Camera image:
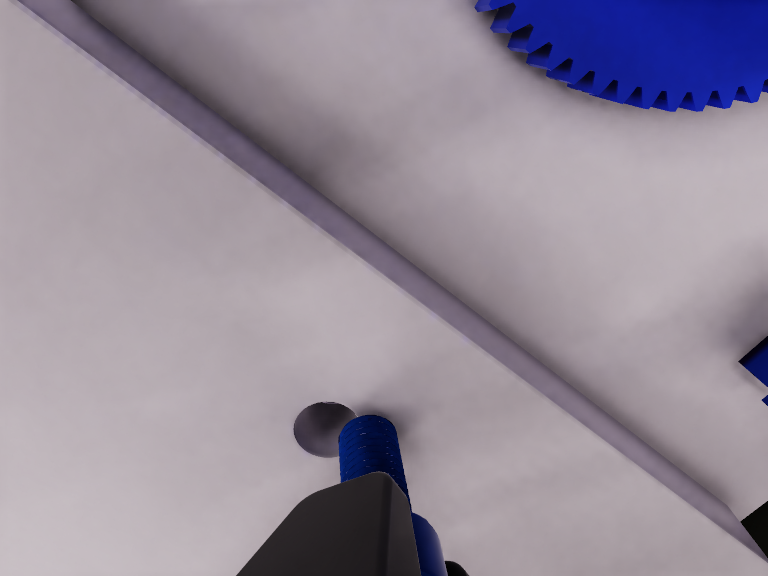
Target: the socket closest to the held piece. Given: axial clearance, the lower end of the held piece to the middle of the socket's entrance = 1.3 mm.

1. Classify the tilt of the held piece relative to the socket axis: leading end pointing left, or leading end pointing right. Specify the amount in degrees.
Left, 4°
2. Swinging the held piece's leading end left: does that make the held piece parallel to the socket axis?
No
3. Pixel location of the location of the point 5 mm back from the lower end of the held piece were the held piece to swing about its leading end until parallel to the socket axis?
(367, 460)
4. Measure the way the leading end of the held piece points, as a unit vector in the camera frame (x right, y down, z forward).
[-0.09, -0.39, 0.92]
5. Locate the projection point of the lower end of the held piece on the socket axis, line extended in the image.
(327, 436)
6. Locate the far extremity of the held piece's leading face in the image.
(366, 461)
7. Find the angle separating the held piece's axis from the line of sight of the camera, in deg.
37°
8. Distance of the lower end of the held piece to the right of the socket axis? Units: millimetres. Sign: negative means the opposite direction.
+5.6
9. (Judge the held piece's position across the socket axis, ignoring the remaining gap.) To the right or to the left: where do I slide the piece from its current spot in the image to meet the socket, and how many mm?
To the left, 5.6 mm
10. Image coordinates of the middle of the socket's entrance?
(327, 431)
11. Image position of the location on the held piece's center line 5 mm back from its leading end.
(370, 460)
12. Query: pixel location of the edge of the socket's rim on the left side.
(294, 430)
